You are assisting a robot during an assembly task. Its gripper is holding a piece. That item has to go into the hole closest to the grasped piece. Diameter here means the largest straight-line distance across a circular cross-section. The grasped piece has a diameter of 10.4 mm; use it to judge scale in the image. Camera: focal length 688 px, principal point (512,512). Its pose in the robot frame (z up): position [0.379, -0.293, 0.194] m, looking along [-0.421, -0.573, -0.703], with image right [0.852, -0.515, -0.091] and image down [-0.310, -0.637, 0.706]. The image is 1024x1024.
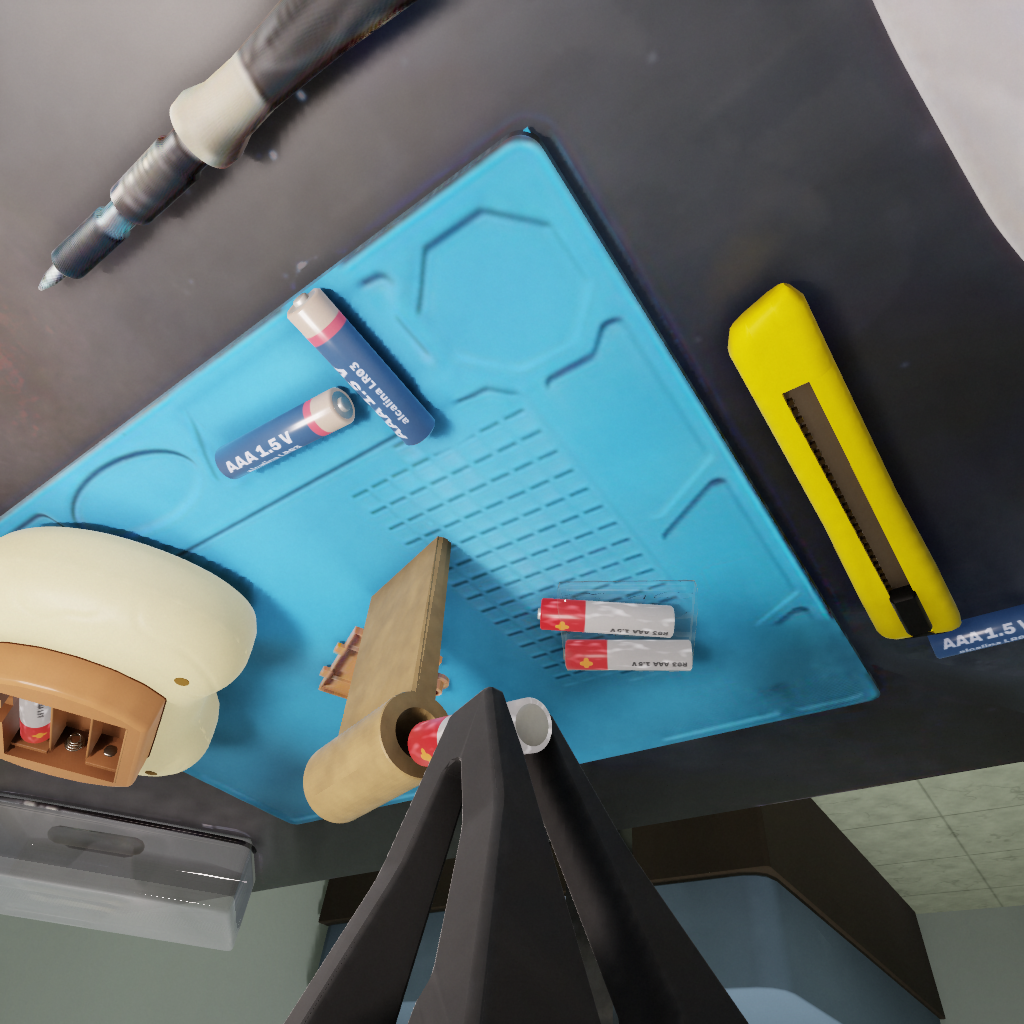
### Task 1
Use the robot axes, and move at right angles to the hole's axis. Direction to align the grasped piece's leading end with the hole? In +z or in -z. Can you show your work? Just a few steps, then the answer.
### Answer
Move down in the image ≈ -2.8 mm, along [0.26, -0.67, 0.69]
Move away from the camera ≈ 2.6 mm, along [0.25, -0.64, -0.72]
z: -2.8 × 0.69 + 2.6 × -0.72 = -3.8 mm
Answer: -z
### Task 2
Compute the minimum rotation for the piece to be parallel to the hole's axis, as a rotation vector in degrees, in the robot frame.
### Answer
[-5, 13, 0]
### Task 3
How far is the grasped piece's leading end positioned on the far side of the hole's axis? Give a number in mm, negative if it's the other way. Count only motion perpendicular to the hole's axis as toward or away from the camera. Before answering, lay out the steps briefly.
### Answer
Leading end at (424,744), hole at (418,733)
Gap along the axis ≈ 3.3 mm
Pushed straight in, it lands at (416,748)
Its miss has a component of 8.8 px towards the camera
Scale that way ≈ 3.41 px/mm
Offset = 8.8 / 3.41 = 2.6 mm
Answer: -2.6
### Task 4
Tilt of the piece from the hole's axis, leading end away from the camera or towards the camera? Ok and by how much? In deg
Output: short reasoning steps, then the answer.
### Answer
Leading end at (424,744)
30 mm back along its center line: (492,731)
If it were straight, that would be at (498,699)
The difference has a component of 17.7 px towards the camera
At about 3.53 px/mm, that's 17.7 / 3.53 = 5.0 mm
Its rear end leans asin(5.0 / 30) = 10° that way, so its leading end points away from the camera
Answer: 10 deg away
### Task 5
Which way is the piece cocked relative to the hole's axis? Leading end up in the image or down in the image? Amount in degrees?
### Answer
9 deg up
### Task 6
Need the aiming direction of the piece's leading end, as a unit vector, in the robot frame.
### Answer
[-0.91, -0.35, -0.23]
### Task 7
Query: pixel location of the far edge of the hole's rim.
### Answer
(437,722)
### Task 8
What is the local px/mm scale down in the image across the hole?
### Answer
4.1
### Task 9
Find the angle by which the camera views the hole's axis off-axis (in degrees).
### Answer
37
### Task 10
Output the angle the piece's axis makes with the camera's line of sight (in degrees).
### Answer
29
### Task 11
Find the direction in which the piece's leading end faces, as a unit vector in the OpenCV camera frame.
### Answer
[-0.57, 0.34, 0.75]
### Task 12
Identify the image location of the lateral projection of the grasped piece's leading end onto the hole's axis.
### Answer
(425,728)
